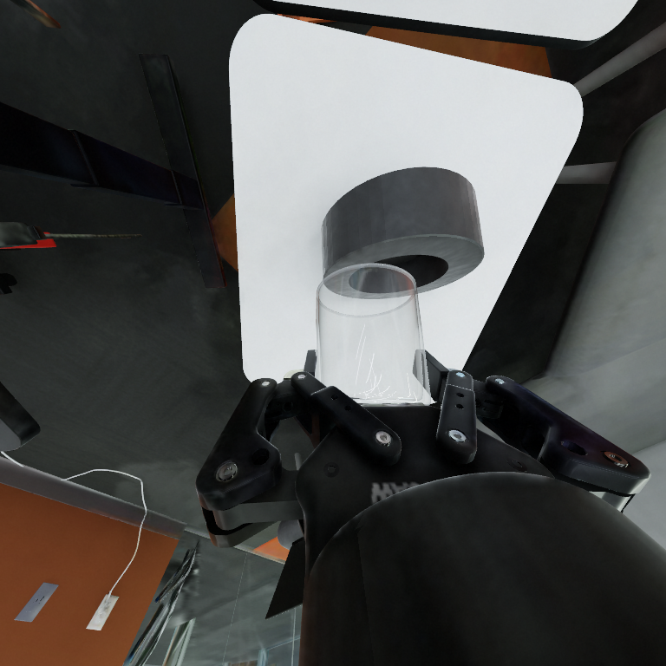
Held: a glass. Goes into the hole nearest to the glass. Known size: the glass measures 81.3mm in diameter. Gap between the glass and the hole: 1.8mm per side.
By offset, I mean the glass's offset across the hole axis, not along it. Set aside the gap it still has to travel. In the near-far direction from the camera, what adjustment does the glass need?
Move it farther from the camera.

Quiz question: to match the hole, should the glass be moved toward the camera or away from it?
Away from it

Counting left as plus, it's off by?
26.9 mm

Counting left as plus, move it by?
-26.9 mm

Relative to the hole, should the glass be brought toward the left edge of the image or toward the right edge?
It should be brought toward the right edge.

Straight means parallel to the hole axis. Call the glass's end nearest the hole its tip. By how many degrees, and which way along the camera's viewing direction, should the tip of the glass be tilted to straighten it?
13.7° toward the camera

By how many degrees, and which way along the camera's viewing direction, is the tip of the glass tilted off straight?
13.7° away from the camera
